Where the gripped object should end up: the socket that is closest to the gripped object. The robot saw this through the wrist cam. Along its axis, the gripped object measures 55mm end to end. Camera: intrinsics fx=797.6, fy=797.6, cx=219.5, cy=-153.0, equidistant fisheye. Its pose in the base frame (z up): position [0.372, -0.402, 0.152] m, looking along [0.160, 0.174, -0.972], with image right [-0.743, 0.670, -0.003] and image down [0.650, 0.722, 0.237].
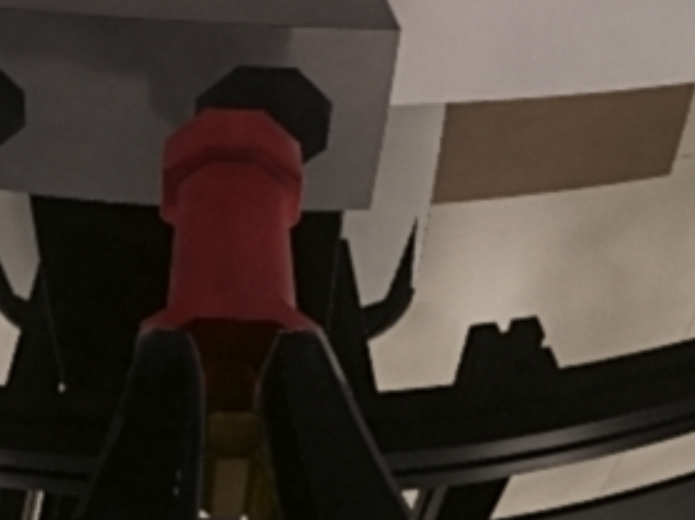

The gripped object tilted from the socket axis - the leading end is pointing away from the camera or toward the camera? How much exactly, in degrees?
0 deg

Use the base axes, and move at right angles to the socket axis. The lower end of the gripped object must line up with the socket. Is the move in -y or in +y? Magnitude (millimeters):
4.7 mm +y

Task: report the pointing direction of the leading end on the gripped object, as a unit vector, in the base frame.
[-0.01, 0.00, -1.00]

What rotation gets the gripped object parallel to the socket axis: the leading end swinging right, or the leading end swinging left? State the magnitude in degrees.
1 deg left
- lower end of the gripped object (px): (231, 159)
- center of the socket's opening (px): (262, 124)
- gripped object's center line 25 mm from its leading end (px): (230, 280)
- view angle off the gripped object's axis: 37 deg
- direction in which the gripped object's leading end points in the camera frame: [0.01, -0.24, 0.97]
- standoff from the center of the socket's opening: 11.9 mm
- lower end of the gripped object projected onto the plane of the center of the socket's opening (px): (230, 116)
